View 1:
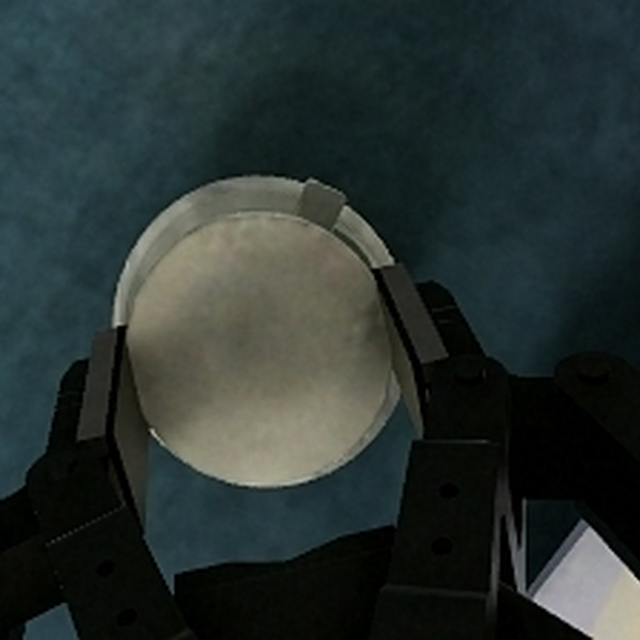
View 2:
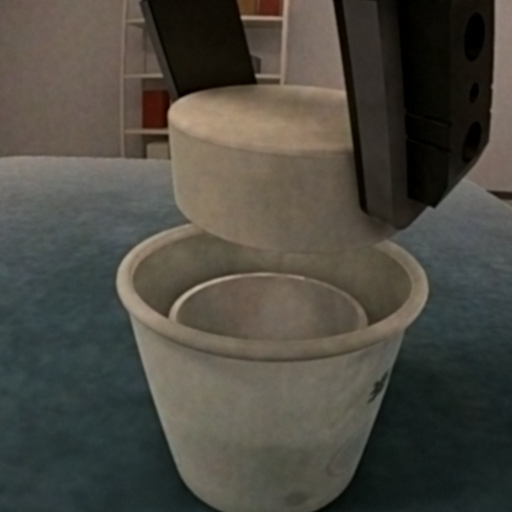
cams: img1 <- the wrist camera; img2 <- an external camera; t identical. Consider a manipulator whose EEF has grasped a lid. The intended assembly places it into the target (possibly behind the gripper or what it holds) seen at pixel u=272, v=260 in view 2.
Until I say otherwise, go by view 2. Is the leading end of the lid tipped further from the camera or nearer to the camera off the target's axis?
further
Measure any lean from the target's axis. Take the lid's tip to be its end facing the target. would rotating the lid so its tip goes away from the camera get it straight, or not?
no
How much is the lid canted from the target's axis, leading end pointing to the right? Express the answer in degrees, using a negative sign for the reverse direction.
-1.4
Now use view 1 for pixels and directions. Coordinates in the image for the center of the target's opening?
[256, 329]
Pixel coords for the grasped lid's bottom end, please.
[258, 327]
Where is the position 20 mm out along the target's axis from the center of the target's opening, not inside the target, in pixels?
[242, 343]
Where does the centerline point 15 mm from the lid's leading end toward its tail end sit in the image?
[259, 344]
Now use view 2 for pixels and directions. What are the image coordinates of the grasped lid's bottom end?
[294, 190]
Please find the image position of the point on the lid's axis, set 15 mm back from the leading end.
[299, 125]
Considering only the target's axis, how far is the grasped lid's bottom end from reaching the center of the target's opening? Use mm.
17.6 mm
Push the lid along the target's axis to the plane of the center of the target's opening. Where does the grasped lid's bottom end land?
[291, 263]
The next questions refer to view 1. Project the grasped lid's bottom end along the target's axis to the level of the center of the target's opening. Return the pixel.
[269, 315]
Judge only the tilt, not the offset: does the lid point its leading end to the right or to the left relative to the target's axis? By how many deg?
left, 9.6°
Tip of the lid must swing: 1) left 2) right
2
